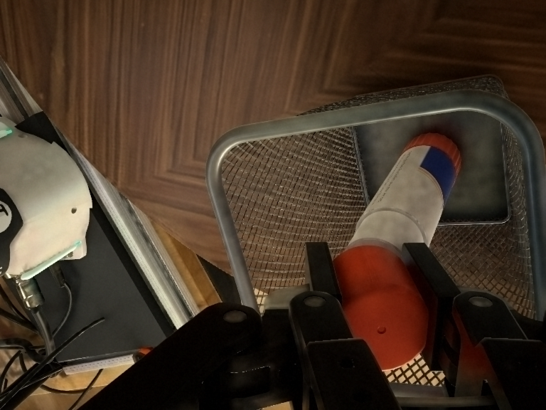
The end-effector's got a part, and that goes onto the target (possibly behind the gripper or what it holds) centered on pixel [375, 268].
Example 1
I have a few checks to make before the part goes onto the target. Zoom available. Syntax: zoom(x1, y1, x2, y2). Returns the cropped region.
zoom(280, 180, 450, 350)
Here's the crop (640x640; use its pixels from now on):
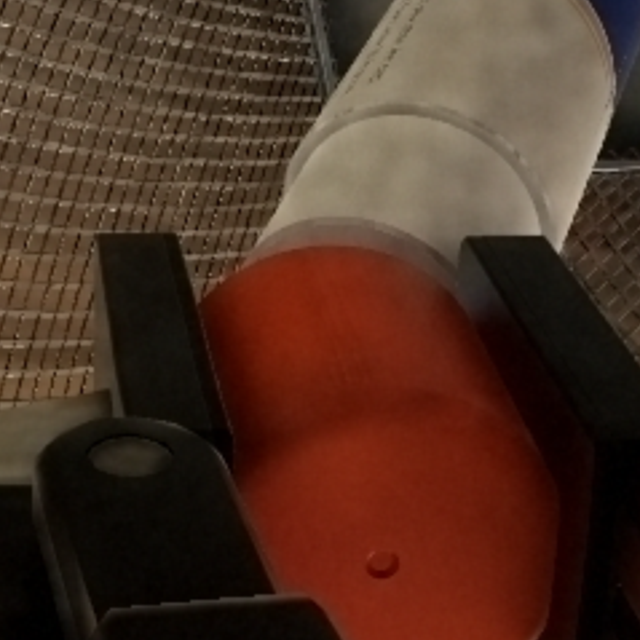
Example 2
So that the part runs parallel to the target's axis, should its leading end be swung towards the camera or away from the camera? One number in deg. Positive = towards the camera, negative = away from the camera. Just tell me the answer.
+17
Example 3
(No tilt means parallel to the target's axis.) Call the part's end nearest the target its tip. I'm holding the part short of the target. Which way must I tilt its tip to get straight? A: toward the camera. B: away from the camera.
A
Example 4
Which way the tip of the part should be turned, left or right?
It should be turned to the right.
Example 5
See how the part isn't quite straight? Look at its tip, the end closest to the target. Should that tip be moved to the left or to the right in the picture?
Right
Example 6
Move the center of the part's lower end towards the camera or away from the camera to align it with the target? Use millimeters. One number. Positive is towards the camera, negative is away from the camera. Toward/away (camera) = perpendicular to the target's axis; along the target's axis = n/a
-0.6
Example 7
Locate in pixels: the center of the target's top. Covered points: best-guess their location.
(358,333)
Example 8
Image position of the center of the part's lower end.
(322,394)
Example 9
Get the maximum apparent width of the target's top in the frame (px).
274
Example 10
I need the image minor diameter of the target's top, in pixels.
215
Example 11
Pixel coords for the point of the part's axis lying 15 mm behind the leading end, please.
(355,486)
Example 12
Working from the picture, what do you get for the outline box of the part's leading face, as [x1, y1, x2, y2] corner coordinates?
[159, 243, 487, 538]
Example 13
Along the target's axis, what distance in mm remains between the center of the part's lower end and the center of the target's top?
10.6 mm
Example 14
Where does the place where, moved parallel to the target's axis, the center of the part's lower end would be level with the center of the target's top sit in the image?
(357,327)
